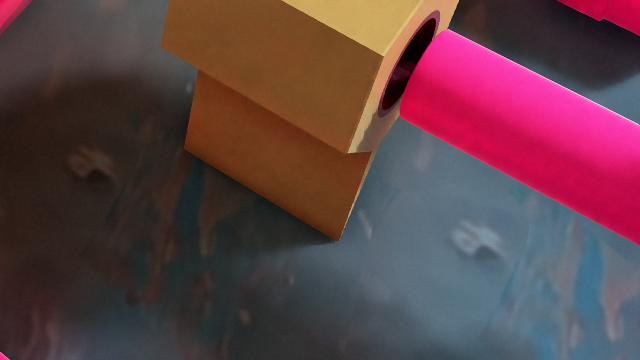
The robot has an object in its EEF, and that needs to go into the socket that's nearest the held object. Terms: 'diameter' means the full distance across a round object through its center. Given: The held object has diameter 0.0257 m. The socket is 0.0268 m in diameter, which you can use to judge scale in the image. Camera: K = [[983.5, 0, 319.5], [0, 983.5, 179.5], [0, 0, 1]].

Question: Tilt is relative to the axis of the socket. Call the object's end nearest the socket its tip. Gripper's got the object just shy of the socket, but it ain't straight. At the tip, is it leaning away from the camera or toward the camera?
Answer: Away
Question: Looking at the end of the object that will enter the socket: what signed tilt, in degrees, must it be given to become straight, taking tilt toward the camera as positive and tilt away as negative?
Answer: 1.9°
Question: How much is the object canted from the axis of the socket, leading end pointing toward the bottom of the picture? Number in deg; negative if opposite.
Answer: 1.3
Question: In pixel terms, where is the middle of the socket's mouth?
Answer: (409, 64)
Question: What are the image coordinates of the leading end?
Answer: (424, 73)
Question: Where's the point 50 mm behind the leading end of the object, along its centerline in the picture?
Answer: (600, 165)
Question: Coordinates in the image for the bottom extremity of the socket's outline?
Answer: (384, 110)
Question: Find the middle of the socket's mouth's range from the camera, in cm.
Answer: 25.7 cm
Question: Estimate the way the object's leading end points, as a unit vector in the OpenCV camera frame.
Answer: [-0.84, -0.48, 0.26]
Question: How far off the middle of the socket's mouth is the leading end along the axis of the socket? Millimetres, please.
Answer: 4.5 mm
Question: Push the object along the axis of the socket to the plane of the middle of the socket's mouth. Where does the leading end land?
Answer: (409, 65)
